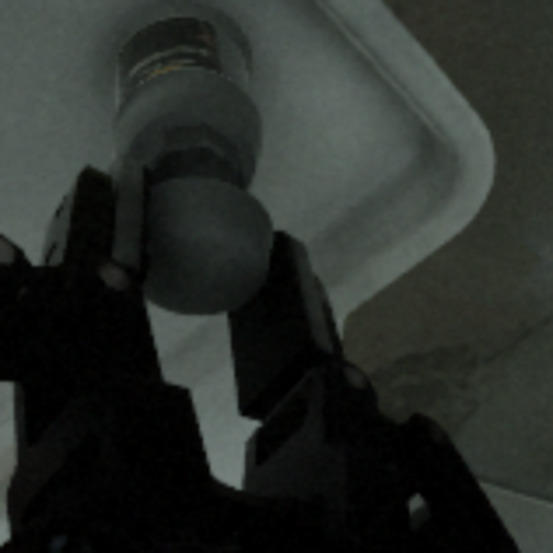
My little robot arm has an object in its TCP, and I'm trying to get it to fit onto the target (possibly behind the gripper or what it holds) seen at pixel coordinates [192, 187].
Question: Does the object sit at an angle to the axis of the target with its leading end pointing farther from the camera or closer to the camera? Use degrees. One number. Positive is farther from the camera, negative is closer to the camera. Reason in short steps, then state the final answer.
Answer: If it were straight, the object would be seen about 36° from end-on
It's seen about 46° from end-on
Its tail end leans 46 - 36 = 10° farther from the camera, so its leading end points closer to the camera
Answer: -10

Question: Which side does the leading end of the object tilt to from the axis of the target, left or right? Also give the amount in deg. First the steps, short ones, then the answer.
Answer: Leading end at (198, 233)
10 mm back along its center line: (194, 270)
If it were straight, that would be at (201, 263)
The difference has a component of 7.5 px left
At about 5.11 px/mm, that's 7.5 / 5.11 = 1.5 mm
Its tail end leans asin(1.5 / 10) = 9° that way, so its leading end points right
Answer: Right, 9°

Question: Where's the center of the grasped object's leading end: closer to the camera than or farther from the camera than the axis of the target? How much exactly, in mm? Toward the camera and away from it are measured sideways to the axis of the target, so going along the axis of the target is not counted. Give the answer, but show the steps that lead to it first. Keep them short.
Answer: Leading end at (198, 233), target at (192, 187)
Gap along the axis ≈ 20.4 mm
Pushed straight on, it lands at (192, 181)
Its miss has a component of 6.6 px closer to the camera
Scale that way ≈ 3.72 px/mm
Offset = 6.6 / 3.72 = 1.8 mm
Answer: Closer, 1.8 mm

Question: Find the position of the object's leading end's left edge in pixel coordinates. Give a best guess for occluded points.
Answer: (123, 233)

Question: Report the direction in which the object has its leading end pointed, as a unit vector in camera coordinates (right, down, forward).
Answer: [0.04, -0.70, 0.71]

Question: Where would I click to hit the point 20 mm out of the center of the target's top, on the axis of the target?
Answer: (198, 239)
